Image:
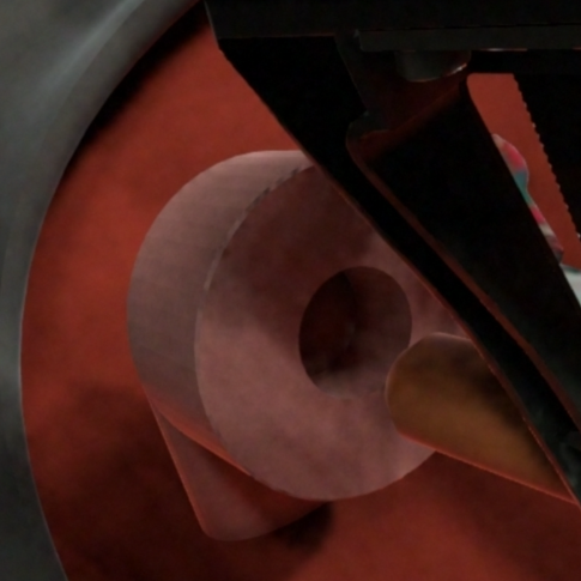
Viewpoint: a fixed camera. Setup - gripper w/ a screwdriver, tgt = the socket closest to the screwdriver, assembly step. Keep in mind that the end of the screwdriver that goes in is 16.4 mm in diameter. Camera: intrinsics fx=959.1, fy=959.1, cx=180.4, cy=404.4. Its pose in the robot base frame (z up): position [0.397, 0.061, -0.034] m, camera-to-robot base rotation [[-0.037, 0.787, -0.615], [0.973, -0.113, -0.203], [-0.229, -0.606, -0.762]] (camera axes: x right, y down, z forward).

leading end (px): (402, 379)
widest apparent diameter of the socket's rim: 136 px
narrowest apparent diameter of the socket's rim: 110 px
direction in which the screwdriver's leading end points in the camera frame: [-0.67, -0.28, 0.68]
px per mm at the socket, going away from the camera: 5.2
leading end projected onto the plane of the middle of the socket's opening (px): (352, 362)
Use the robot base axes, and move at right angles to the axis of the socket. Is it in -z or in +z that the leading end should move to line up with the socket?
+z
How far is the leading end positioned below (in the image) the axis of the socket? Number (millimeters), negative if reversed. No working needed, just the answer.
4
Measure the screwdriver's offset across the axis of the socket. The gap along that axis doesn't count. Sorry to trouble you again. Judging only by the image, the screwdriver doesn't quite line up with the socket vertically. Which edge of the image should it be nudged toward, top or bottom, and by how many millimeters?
Top, 4 mm
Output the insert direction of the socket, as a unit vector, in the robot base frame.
[-0.71, -0.55, -0.44]
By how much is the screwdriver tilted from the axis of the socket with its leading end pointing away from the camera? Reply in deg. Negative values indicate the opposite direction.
-19.6
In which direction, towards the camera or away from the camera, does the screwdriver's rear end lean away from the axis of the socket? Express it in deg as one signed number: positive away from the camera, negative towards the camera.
19.6
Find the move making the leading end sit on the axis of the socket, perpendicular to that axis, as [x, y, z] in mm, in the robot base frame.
[-2.9, 1.1, 3.3]
